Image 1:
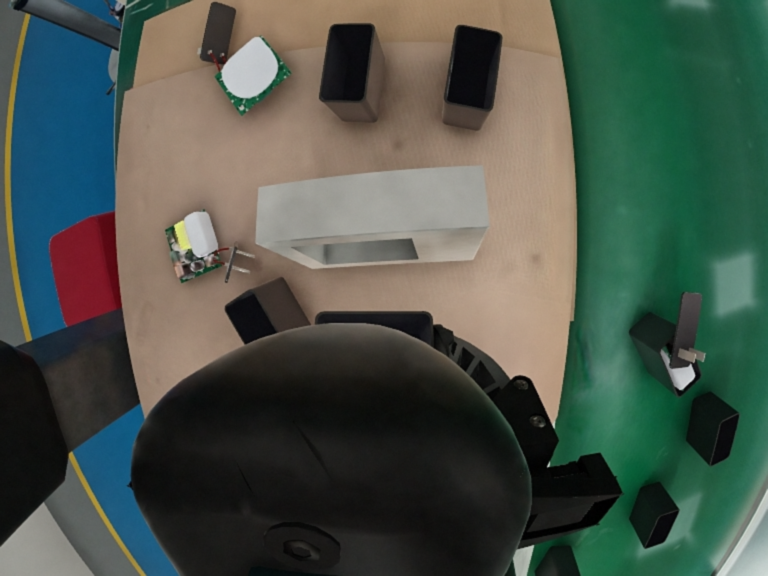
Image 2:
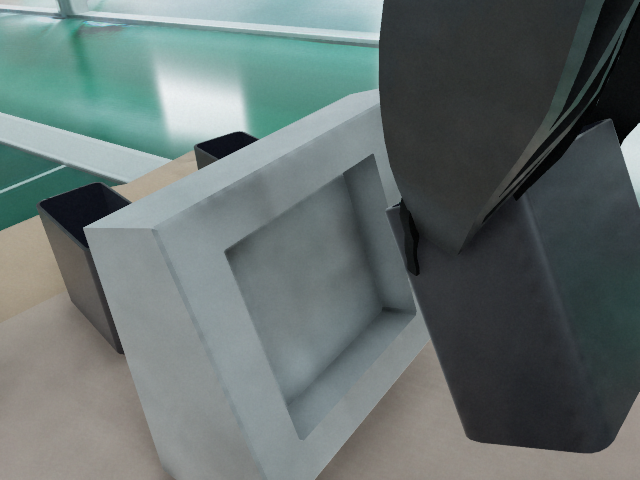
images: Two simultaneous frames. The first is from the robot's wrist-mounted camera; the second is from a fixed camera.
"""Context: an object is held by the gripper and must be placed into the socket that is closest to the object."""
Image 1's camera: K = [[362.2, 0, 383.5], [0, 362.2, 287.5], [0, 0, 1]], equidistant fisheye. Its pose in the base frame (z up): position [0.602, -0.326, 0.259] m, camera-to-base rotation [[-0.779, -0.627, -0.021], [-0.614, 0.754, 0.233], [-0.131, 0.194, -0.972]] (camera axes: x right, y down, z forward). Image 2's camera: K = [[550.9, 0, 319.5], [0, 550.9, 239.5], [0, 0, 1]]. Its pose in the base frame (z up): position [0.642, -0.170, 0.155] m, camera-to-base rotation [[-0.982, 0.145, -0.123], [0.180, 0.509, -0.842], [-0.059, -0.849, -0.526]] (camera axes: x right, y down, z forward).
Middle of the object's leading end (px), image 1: (375, 323)
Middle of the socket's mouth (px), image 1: (360, 253)
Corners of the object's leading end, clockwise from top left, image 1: (317, 311), (430, 310), (420, 332), (332, 332)
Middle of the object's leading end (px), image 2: (482, 279)
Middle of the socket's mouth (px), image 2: (339, 288)
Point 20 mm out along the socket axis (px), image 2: (402, 294)
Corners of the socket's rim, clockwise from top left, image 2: (223, 250), (373, 152), (417, 313), (300, 443)
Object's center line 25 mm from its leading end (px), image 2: (593, 264)
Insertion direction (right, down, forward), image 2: [-0.74, -0.02, 0.67]
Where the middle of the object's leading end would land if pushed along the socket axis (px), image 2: (353, 270)
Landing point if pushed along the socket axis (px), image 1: (373, 252)
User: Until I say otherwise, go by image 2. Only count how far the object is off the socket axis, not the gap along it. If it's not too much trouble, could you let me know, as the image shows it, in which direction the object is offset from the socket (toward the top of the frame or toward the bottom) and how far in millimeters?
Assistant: Toward the top of the frame, 5 mm
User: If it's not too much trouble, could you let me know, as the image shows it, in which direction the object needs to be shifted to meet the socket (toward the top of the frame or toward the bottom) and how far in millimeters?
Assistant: Toward the bottom of the frame, 5 mm
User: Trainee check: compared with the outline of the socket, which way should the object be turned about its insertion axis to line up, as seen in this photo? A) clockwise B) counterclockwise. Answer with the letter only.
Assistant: B
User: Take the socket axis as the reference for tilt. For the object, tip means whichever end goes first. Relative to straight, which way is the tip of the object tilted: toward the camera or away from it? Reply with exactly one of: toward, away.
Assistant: away
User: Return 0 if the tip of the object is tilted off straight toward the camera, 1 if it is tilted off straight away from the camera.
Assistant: 1
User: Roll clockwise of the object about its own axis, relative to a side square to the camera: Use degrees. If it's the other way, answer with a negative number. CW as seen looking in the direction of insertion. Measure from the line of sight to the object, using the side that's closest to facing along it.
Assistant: -17
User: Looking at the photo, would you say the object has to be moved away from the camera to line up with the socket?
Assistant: No
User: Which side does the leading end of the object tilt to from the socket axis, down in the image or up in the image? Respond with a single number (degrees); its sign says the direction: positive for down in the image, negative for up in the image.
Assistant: +11
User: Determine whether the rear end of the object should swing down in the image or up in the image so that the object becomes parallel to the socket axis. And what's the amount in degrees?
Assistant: Down, 11°
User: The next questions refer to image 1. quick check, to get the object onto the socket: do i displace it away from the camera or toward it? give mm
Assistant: away from the camera, 3 mm
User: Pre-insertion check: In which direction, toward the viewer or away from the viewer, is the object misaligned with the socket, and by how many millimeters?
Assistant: Toward the viewer, 3 mm
